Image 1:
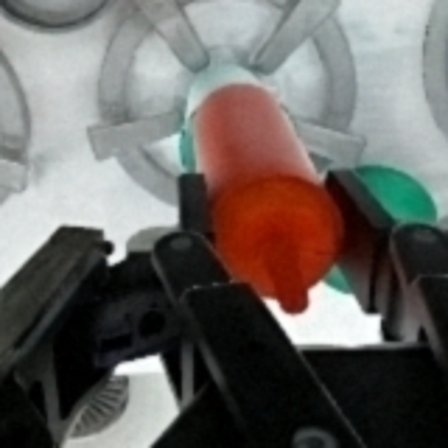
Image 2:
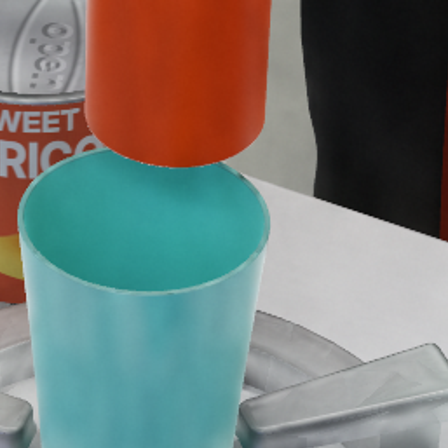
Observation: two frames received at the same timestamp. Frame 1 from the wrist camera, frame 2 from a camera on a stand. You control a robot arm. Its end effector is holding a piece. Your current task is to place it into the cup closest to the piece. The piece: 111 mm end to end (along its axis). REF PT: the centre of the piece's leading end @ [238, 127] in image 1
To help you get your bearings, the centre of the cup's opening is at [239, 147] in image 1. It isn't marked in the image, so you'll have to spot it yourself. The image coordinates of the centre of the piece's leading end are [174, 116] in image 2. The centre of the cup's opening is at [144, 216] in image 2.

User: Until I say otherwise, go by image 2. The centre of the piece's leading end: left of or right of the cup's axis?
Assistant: right

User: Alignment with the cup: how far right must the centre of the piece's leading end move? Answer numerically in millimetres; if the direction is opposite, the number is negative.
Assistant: -5.1
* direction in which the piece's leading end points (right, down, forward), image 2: [-0.08, 0.77, 0.64]
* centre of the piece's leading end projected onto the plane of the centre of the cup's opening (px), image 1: [234, 115]

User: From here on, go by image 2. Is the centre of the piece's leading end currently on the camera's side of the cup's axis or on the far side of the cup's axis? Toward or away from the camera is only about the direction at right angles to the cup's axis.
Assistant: far side

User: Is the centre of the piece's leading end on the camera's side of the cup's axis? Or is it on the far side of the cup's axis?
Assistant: far side
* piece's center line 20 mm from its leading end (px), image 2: [178, 30]
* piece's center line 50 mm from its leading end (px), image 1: [255, 181]
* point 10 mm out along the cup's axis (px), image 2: [146, 174]

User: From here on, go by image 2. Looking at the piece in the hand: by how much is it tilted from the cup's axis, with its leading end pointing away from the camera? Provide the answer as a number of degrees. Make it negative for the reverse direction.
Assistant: 1
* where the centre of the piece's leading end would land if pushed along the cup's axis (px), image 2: [172, 178]
